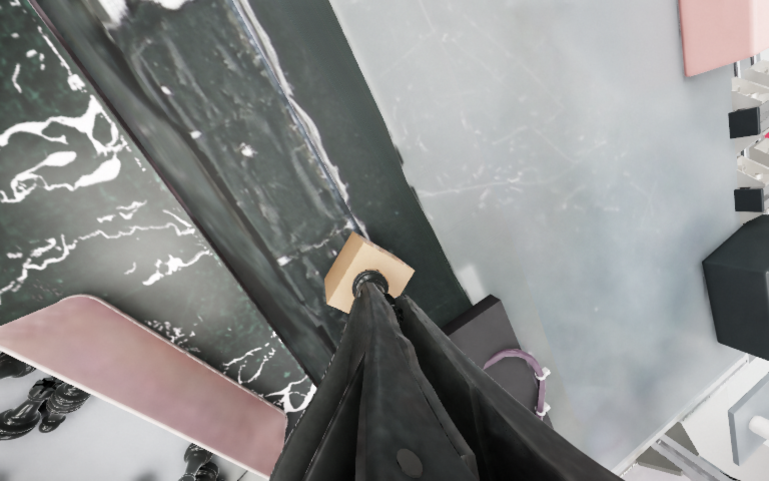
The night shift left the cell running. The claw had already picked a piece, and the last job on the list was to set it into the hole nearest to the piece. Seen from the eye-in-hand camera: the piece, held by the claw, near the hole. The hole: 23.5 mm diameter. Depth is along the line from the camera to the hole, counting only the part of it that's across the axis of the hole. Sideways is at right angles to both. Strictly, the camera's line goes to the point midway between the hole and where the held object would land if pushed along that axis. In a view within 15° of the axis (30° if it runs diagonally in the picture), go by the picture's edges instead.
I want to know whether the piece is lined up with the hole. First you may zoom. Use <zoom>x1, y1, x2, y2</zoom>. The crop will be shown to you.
<zoom>310, 230, 420, 340</zoom>
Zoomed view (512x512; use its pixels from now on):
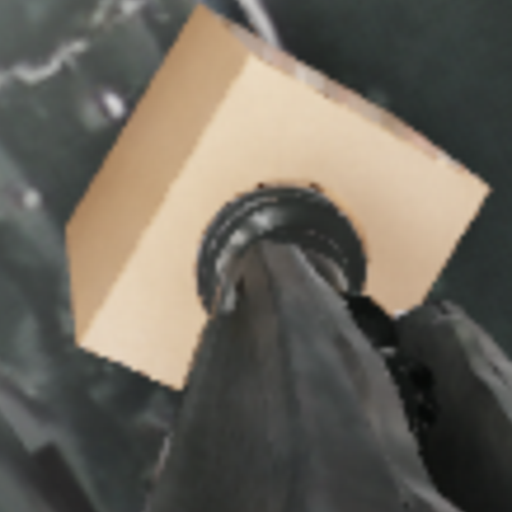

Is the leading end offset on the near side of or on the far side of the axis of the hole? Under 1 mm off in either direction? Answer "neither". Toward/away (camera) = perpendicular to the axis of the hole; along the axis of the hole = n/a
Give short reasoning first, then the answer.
Leading end at (277, 263), hole at (283, 265)
Gap along the axis ≈ 17.7 mm
Pushed straight in, it lands at (249, 216)
Its miss has a component of 59.4 px to the near side
Scale that way ≈ 7.13 px/mm
Offset = 59.4 / 7.13 = 8.3 mm
Answer: Near side

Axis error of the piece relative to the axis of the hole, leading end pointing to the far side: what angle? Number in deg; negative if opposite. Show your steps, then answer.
Leading end at (277, 263)
10 mm back along its center line: (297, 296)
If it were straight, that would be at (296, 295)
The difference has a component of 1.2 px to the far side
At about 8.57 px/mm, that's 1.2 / 8.57 = 0.1 mm
Its tail end leans asin(0.1 / 10) = 1° that way, so its leading end points to the near side
Answer: -1

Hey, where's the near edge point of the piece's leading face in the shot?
(236, 195)

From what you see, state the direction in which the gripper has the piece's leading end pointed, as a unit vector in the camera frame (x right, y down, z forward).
[-0.27, -0.17, 0.95]
